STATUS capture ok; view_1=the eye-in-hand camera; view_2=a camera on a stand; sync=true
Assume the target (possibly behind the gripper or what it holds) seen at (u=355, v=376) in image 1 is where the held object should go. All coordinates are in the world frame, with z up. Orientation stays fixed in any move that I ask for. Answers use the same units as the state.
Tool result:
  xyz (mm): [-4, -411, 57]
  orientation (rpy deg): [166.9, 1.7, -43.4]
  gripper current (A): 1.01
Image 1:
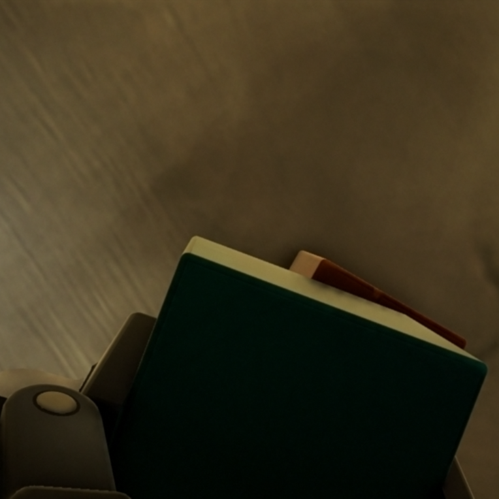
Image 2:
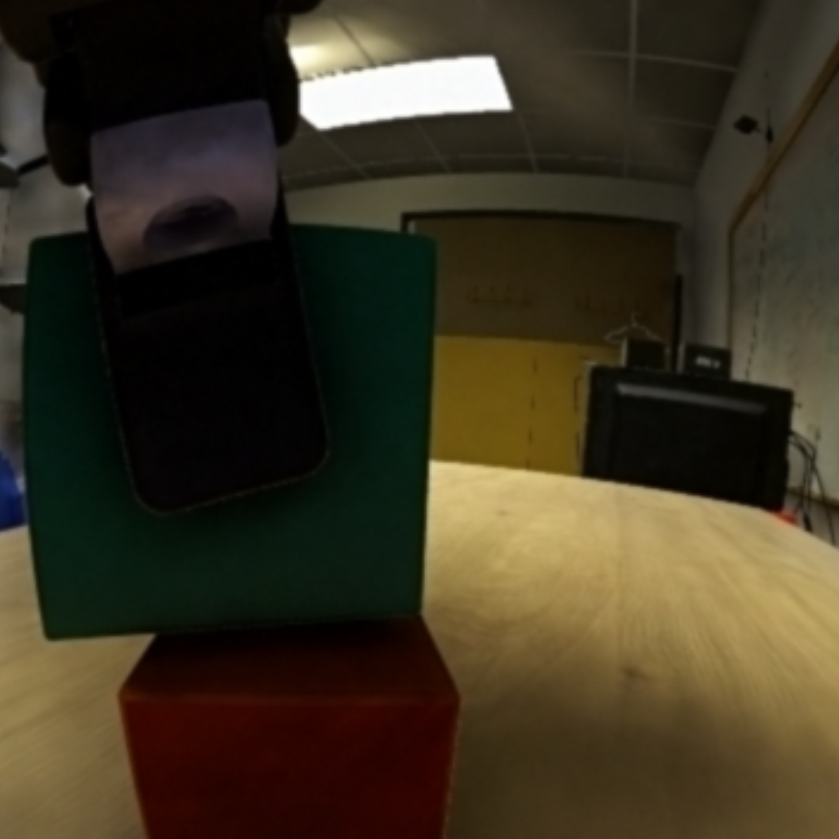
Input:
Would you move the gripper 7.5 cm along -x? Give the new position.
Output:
[-79, -411, 57]
